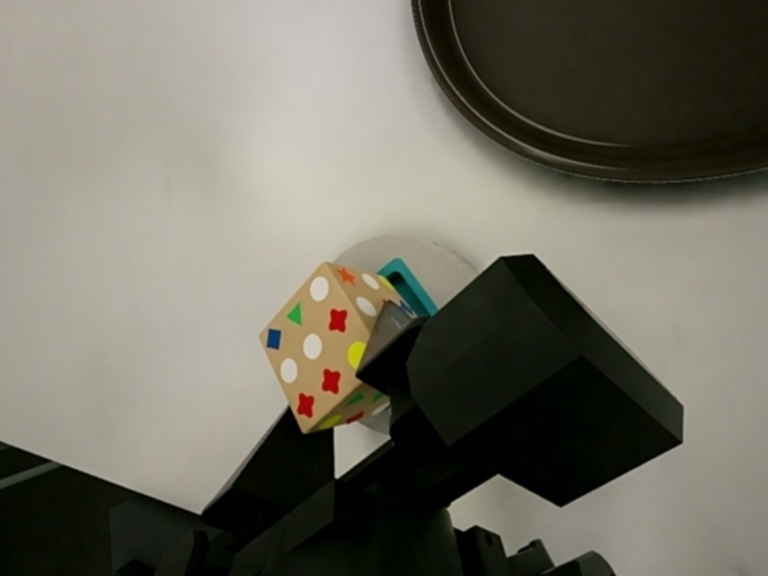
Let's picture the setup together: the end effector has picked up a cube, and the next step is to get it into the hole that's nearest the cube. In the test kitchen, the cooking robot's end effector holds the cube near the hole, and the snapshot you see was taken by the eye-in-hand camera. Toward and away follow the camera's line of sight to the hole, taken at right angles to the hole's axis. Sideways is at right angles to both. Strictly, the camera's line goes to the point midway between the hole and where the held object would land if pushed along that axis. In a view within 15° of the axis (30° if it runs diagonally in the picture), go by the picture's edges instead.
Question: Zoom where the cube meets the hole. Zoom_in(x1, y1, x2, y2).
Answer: zoom_in(290, 180, 570, 460)
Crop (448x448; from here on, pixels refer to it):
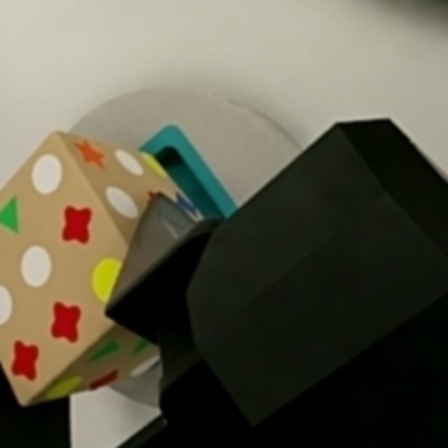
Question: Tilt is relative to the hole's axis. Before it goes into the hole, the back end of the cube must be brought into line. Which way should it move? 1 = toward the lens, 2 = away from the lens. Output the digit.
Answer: 1
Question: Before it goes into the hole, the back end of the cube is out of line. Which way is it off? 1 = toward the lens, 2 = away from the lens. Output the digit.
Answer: 2
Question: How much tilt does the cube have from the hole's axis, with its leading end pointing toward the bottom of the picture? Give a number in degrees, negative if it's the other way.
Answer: 10
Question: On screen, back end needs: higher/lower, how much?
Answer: Lower, 10°
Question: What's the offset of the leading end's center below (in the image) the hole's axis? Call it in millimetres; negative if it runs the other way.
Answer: 3.5
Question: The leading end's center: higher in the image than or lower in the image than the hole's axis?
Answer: Lower
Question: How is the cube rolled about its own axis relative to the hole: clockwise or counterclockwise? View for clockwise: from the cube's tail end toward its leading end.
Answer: Counterclockwise
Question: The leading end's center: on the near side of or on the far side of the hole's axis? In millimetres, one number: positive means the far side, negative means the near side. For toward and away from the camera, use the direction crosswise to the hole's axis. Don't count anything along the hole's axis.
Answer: -0.1
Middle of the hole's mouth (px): [158, 249]
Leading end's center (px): [147, 263]
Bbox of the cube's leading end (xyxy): [64, 154, 249, 376]
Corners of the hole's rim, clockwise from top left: [66, 231], [169, 138], [266, 271], [147, 356]
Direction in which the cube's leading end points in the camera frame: [0.55, 0.11, 0.83]
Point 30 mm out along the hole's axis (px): [118, 263]
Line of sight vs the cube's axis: 33°
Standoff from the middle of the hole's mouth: 11.2 mm
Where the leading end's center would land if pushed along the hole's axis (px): [161, 258]
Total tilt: 10°
